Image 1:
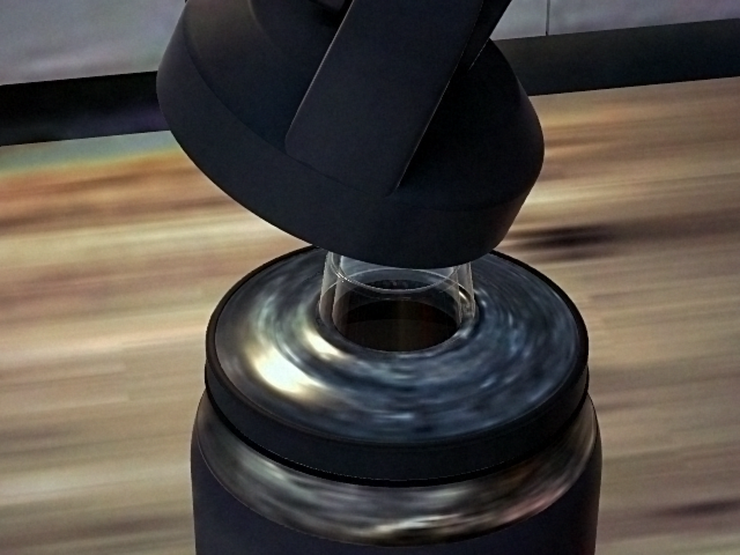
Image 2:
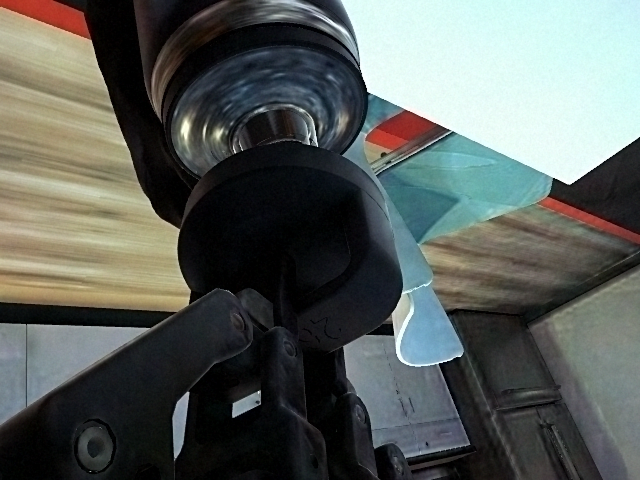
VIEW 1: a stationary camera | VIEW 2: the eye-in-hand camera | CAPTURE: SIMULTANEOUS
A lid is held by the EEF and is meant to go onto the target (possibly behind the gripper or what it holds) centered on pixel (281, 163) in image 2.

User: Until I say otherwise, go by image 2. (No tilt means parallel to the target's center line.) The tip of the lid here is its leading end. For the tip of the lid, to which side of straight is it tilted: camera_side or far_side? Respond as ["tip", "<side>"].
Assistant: ["tip", "far_side"]

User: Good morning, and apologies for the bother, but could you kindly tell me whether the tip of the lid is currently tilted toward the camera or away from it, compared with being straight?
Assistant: Away

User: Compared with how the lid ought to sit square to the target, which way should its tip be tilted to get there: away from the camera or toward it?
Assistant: Toward it

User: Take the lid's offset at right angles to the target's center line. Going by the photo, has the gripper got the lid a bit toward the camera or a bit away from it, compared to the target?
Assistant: A bit away from the camera, 17 mm.

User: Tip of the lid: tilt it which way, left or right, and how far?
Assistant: 9° to the left

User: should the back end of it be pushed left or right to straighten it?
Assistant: right

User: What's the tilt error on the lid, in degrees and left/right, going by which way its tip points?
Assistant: 9° right

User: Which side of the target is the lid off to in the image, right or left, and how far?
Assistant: Left, 5 mm

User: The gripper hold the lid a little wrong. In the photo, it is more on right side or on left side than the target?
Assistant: Left side
